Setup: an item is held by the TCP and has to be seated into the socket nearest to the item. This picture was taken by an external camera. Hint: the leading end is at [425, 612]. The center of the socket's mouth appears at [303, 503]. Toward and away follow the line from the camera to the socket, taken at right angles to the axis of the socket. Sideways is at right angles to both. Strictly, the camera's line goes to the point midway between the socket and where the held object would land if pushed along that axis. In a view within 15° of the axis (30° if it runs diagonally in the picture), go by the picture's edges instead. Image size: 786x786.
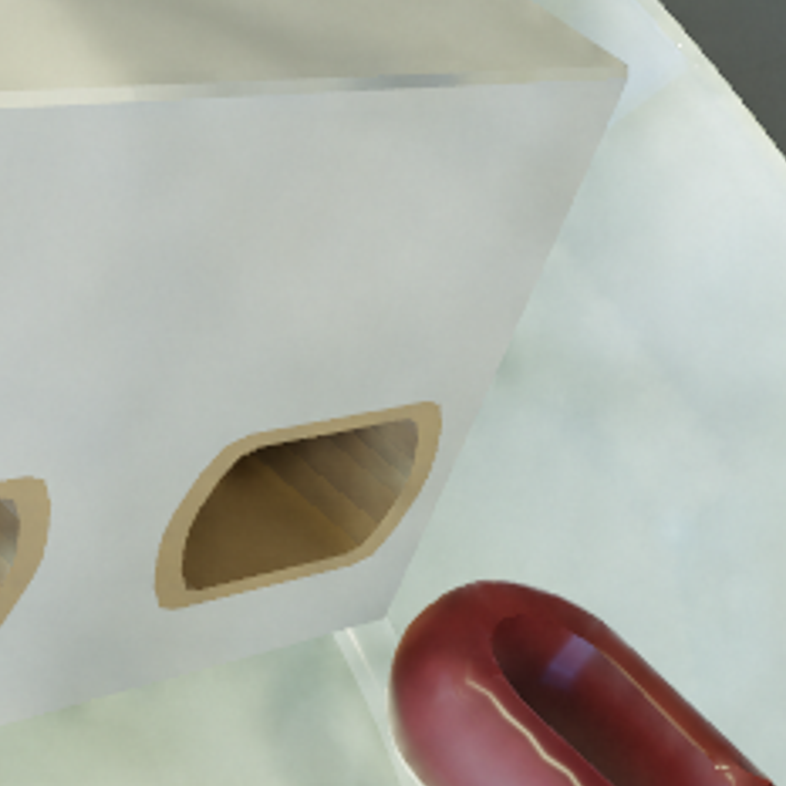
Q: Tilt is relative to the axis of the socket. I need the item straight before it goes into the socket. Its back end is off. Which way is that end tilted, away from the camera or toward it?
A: Away from the camera.
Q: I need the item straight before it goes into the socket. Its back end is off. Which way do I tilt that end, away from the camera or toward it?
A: Toward the camera.
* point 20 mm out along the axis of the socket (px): [510, 680]
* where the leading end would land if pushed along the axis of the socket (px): [299, 504]
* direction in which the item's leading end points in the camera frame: [-0.68, -0.60, 0.42]
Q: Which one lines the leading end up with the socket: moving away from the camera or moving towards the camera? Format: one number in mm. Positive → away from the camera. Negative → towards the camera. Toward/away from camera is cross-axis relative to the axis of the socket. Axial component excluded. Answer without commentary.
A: 0
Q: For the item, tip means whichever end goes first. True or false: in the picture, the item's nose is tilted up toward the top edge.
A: True
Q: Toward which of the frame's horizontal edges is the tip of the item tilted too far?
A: Toward the top edge
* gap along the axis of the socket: 12 mm
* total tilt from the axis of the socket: 10 degrees
